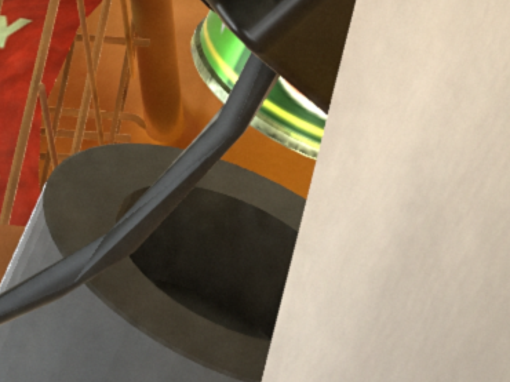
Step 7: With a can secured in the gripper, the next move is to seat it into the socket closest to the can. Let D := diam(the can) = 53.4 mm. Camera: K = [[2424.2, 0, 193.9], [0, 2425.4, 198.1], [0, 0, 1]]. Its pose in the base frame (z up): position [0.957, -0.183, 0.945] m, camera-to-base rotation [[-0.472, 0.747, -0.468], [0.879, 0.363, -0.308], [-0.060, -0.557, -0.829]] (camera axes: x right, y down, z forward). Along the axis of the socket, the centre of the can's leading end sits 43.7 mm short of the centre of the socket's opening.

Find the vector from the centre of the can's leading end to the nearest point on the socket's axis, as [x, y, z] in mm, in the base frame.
[-2.0, 0.8, -1.6]
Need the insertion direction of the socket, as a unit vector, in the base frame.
[0.56, -0.19, -0.81]
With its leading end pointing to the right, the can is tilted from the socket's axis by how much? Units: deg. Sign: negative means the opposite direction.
-1
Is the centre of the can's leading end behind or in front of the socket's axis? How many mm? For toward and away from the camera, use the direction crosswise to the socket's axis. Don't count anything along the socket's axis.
2.3 mm in front
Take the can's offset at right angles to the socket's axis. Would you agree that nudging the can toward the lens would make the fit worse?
Yes
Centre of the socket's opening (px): (234, 261)
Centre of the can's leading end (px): (310, 94)
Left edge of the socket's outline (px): (120, 203)
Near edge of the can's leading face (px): (283, 147)
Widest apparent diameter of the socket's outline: 255 px
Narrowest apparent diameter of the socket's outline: 122 px
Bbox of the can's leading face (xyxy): [189, 18, 429, 174]
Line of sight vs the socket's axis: 61 degrees
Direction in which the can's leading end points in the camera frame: [-0.39, 0.78, 0.48]
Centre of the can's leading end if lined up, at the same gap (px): (318, 93)
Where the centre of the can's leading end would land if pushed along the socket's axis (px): (225, 262)
